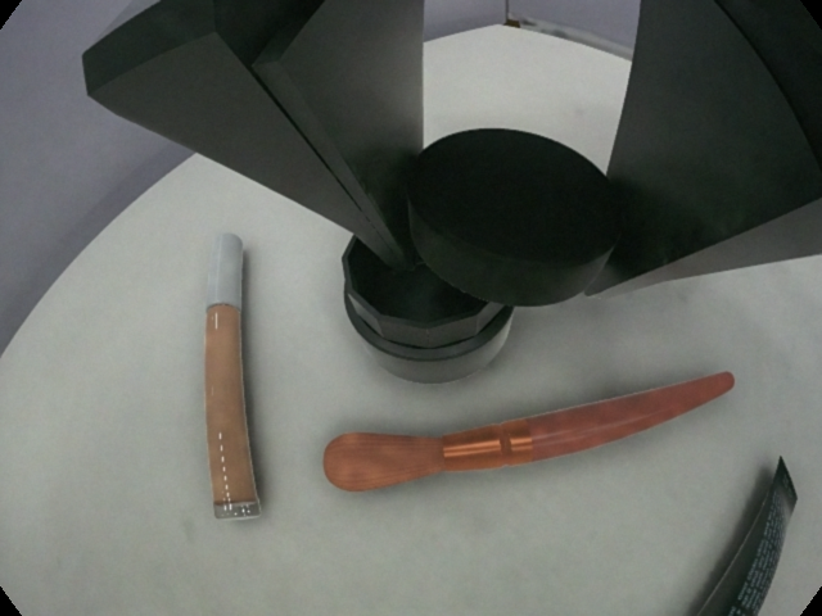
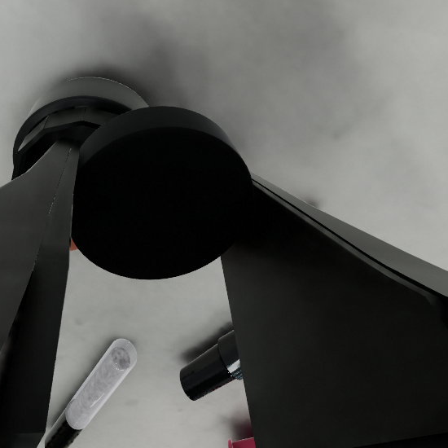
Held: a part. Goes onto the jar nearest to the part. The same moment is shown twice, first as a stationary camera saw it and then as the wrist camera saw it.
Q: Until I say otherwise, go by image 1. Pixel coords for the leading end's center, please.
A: [510, 223]
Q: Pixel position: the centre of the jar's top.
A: [426, 251]
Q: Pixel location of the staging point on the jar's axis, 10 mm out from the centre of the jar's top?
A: [422, 221]
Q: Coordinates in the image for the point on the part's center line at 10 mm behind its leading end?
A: [517, 190]
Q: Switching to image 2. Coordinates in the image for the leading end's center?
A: [156, 182]
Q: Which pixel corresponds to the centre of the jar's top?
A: [85, 185]
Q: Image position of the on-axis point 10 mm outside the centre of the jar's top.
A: [80, 207]
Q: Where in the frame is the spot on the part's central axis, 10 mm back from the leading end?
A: [161, 205]
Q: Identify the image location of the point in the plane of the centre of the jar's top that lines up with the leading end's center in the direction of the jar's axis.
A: [155, 174]
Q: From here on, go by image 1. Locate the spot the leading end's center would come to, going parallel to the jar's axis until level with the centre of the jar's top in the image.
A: [508, 235]
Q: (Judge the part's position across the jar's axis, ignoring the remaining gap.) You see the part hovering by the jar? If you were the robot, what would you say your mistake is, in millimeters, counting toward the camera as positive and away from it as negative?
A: -6.1 mm
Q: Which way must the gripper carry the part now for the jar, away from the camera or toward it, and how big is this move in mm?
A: Toward the camera, 6.1 mm.
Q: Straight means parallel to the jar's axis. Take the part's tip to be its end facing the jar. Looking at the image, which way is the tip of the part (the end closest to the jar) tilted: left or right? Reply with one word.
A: left
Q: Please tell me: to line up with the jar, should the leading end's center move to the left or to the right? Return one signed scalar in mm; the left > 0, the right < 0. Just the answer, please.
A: +19.8
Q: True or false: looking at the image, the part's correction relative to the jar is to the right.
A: False
